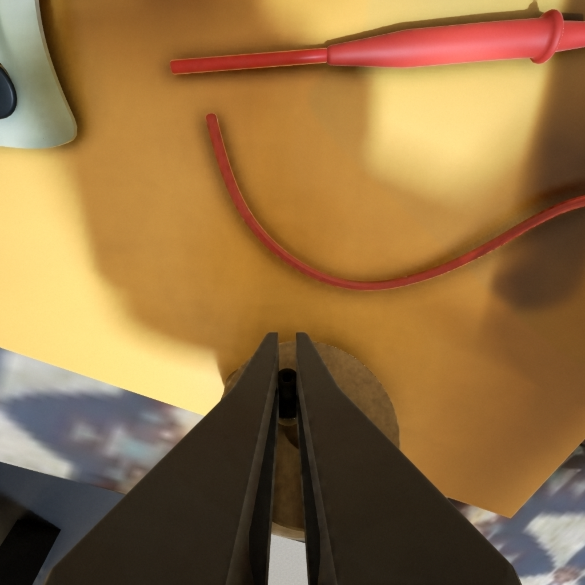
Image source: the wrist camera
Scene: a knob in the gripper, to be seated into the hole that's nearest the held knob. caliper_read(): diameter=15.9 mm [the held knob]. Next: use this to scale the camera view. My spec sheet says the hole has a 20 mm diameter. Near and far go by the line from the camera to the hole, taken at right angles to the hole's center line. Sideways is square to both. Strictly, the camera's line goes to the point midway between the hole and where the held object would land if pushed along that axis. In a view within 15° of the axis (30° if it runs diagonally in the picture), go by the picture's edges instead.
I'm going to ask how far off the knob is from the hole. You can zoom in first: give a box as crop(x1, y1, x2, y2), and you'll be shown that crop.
crop(200, 330, 370, 500)
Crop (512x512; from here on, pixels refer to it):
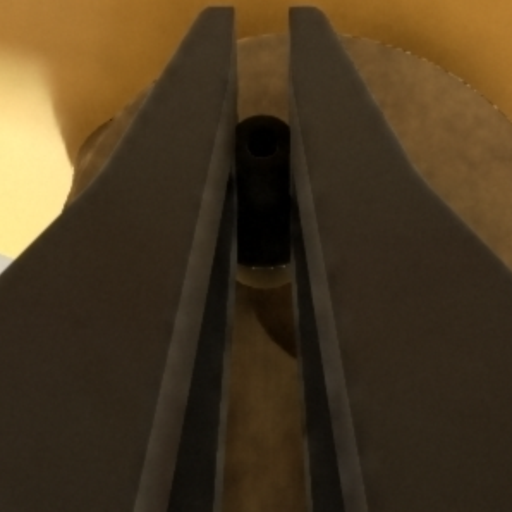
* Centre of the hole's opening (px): (334, 275)
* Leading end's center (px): (265, 244)
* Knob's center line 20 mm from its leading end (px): (262, 147)
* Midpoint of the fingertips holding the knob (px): (262, 52)
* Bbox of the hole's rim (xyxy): [245, 188, 422, 371]
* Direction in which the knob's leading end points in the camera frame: [0.01, 0.70, 0.72]
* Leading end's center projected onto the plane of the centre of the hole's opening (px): (260, 254)
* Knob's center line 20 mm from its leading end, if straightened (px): (297, 171)

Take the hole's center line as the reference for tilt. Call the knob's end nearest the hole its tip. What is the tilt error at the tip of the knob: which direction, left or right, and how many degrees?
Right, 12°

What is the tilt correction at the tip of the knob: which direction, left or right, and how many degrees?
Left, 12°

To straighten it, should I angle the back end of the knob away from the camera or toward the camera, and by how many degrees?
Toward the camera, 2 degrees

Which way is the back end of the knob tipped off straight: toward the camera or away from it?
The back end is tipped away from the camera.

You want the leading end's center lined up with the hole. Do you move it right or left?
Right
